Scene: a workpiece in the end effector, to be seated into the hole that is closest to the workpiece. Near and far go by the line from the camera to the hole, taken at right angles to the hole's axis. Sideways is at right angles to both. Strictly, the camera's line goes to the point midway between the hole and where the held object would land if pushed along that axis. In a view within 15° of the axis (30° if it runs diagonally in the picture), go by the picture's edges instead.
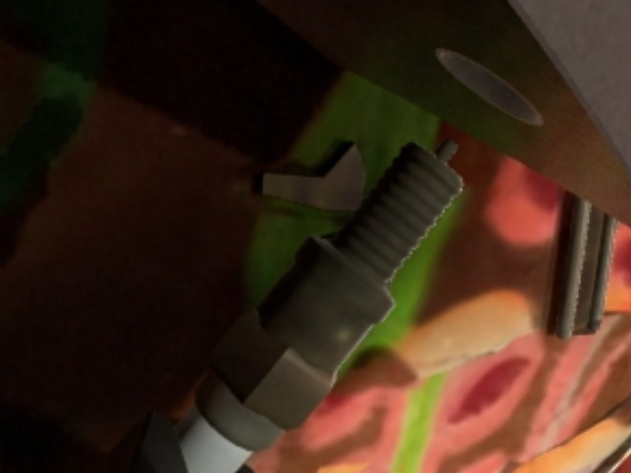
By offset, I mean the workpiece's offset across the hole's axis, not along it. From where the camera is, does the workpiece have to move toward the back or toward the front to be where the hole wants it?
back
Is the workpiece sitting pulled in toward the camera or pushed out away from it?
Pulled in toward the camera, 4 mm.
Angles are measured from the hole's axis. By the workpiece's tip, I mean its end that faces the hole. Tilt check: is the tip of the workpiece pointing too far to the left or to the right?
right
